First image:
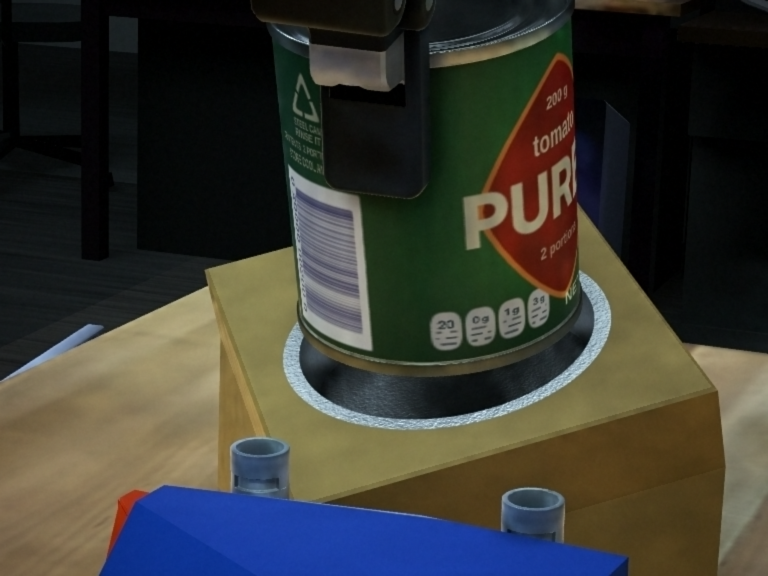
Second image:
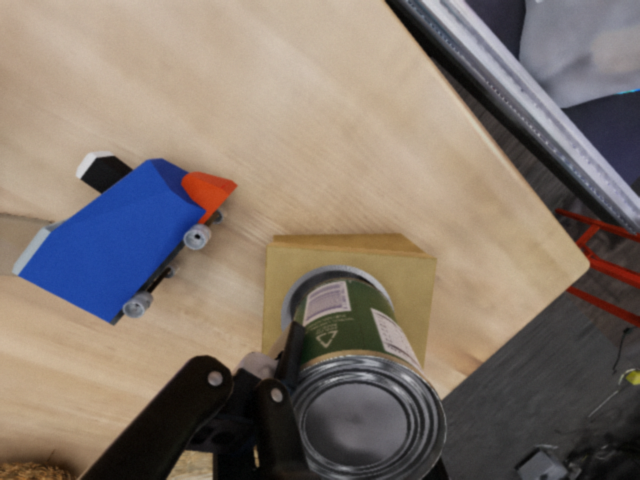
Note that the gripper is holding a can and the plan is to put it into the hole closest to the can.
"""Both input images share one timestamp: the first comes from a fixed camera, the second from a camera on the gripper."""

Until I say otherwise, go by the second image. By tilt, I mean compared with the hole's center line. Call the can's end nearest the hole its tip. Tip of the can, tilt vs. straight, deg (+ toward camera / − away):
6°

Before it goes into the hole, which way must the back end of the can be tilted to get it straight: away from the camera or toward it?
The back end must be tilted 6° toward the camera.

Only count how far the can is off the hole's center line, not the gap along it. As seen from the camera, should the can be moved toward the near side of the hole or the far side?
near

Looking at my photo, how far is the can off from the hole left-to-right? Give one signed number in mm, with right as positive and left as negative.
+4 mm

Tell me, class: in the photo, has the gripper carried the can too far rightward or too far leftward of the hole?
It has carried it too far rightward.
